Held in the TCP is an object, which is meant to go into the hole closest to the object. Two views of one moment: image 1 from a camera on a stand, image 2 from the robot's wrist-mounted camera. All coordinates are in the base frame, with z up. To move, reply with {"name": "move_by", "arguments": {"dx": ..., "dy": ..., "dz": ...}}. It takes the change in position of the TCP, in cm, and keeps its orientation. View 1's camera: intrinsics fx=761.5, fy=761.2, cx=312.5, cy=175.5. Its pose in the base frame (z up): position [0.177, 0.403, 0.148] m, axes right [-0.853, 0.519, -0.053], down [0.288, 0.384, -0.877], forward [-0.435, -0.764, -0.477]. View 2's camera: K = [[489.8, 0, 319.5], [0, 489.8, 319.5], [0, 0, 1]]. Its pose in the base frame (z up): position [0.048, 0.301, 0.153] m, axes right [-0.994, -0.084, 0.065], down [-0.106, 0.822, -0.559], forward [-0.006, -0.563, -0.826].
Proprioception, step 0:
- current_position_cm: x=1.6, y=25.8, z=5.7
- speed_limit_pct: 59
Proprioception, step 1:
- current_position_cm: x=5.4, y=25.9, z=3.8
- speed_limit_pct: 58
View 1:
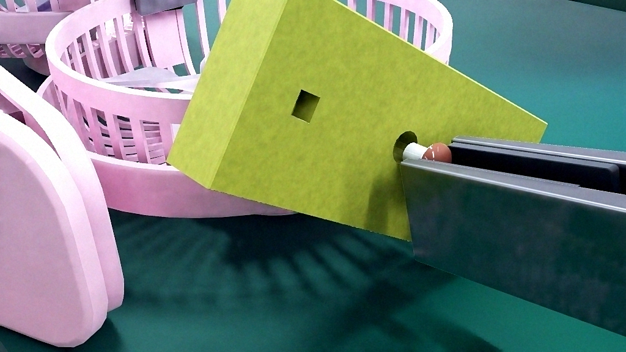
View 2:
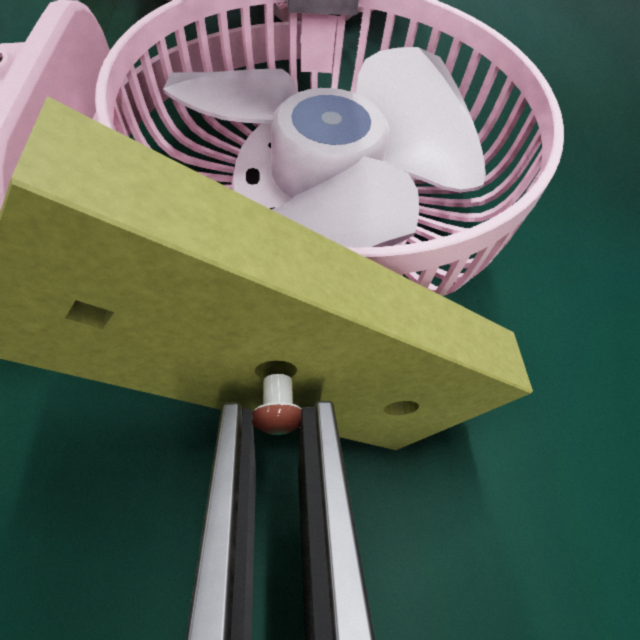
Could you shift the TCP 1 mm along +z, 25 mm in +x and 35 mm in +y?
{"name": "move_by", "arguments": {"dx": 2.5, "dy": 3.5, "dz": 0.1}}
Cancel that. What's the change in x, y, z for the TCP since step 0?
x=3.8, y=0.1, z=-1.9
